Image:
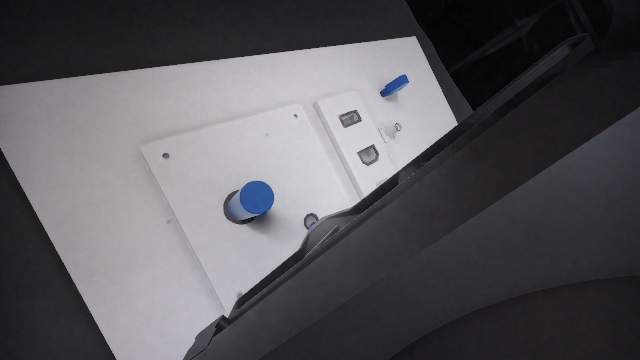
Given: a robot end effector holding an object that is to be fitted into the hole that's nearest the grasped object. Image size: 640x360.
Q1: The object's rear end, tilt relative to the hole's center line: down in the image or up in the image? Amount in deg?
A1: Unclear from this view: somewhere between 4° down and 49° down. A closer look or another angle would help.

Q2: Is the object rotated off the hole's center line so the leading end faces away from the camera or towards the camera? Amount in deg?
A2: Hard to tell from this view: probably between 27° towards and 18° away. I'd look again from closer, or from another side.

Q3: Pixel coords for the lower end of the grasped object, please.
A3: (314, 227)

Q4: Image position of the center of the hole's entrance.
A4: (311, 222)

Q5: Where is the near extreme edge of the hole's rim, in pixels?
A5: (306, 222)

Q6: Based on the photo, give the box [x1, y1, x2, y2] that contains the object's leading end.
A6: [308, 221, 320, 233]

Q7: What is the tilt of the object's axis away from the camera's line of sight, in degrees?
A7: 20°

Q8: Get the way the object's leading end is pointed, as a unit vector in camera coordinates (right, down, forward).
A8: [-0.32, 0.03, 0.95]

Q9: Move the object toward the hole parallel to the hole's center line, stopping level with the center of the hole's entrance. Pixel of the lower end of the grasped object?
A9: (311, 227)
